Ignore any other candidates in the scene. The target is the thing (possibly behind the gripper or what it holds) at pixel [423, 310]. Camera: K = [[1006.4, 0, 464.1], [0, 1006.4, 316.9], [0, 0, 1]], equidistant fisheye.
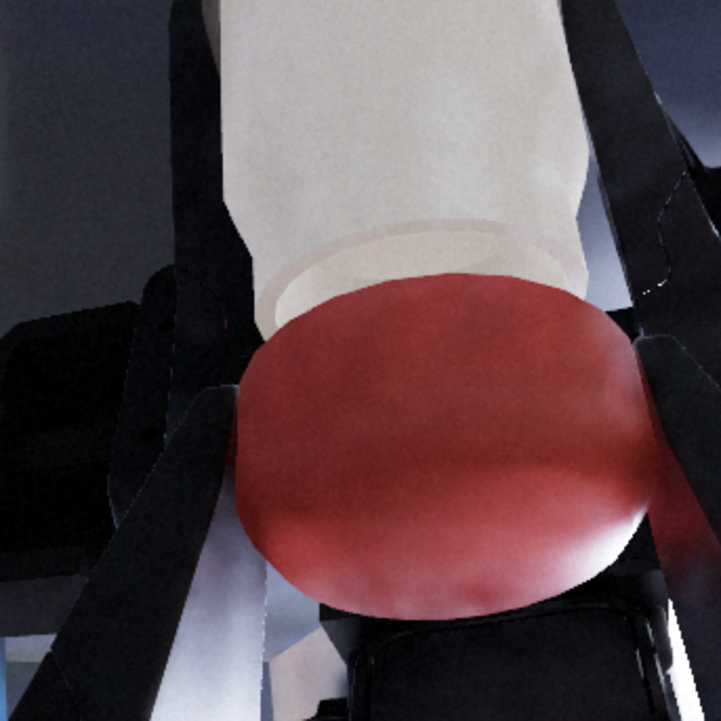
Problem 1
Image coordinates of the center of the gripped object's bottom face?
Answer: (439, 406)
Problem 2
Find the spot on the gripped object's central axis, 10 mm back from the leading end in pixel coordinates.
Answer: (448, 490)
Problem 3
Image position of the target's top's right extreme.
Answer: (589, 289)
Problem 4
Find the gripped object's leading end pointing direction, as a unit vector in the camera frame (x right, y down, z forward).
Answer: [-0.10, -0.78, 0.62]
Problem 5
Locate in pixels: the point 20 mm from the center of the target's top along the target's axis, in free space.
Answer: (447, 499)
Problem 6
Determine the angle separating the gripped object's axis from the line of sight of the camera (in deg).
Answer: 57
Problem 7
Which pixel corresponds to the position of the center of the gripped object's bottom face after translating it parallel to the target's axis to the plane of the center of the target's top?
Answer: (431, 337)
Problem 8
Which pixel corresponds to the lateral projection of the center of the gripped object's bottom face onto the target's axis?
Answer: (432, 382)
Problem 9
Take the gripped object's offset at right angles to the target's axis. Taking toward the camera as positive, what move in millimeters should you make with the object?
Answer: 7 mm
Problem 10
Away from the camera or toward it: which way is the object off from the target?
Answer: away
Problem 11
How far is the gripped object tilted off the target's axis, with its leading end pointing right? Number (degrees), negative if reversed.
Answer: 1
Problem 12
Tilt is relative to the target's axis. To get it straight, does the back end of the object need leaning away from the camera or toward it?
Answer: Away from the camera
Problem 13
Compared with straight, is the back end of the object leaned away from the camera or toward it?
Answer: Toward the camera
